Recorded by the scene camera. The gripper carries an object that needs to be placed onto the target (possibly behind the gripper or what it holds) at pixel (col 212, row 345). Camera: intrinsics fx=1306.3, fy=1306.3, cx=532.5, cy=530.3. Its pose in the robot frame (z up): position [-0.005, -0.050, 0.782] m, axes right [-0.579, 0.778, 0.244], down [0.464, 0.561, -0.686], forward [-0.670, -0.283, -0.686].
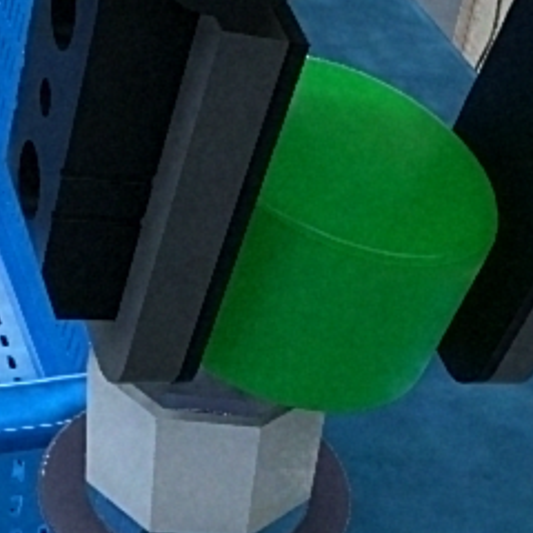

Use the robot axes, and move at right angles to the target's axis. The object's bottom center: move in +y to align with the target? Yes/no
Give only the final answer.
No
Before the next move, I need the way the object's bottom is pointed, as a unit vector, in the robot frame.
[0.09, -0.19, -0.98]
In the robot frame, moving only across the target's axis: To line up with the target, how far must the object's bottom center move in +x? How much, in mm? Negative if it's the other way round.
+6.3
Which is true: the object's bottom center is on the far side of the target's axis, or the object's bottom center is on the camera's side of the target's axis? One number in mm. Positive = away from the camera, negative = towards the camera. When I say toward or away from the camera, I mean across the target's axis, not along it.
+2.3
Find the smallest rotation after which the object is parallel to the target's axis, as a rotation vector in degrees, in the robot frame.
[11, 5, 0]
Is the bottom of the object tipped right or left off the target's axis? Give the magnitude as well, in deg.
Left, 11.6°
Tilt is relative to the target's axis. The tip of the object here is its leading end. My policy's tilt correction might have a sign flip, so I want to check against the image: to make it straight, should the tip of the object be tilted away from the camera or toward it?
The tip should be tilted toward the camera.
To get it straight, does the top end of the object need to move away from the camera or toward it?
Away
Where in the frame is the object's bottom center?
[289, 299]
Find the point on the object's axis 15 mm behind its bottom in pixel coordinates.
[339, 184]
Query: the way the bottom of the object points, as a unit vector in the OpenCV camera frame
[-0.44, 0.61, 0.66]
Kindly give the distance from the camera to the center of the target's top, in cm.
13.9 cm
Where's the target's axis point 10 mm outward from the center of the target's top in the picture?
[220, 265]
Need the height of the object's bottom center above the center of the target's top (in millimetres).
5.6 mm
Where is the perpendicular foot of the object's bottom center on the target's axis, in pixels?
[217, 302]
